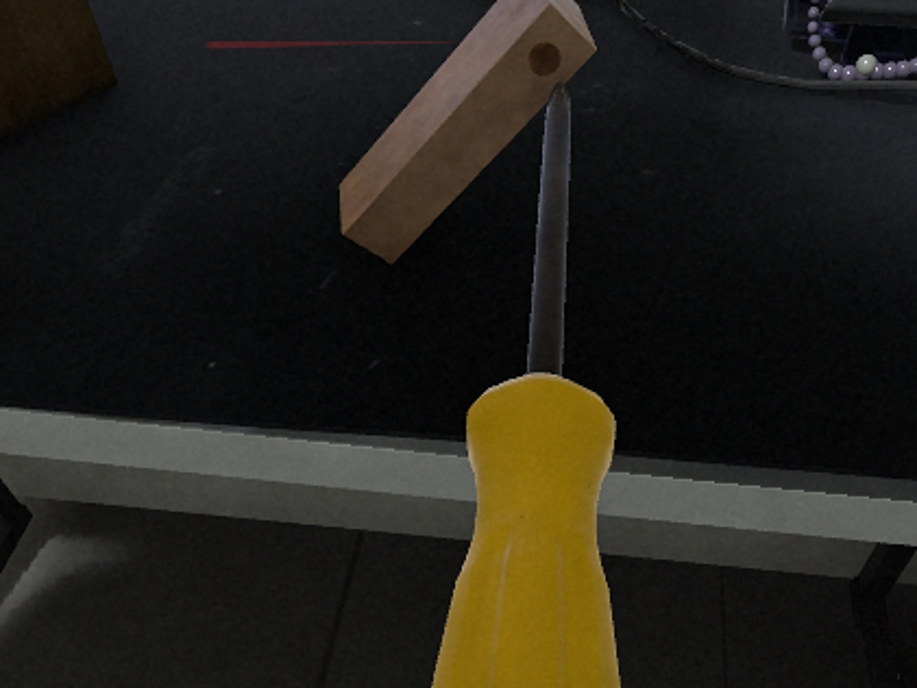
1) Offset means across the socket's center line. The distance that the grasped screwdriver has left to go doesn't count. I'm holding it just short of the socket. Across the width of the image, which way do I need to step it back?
To the left.
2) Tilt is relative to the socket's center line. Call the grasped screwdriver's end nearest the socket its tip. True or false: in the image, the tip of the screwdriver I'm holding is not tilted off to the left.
True
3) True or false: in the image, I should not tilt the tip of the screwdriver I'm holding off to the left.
False
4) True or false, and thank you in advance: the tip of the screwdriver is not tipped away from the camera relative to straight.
False
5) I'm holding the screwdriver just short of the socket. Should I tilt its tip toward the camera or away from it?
Toward the camera.
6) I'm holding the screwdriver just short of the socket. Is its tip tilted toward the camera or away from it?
Away from the camera.
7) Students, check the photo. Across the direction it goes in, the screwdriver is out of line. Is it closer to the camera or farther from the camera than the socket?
Farther
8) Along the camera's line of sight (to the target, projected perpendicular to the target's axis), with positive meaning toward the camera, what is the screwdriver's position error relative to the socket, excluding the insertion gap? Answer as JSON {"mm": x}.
{"mm": -4}
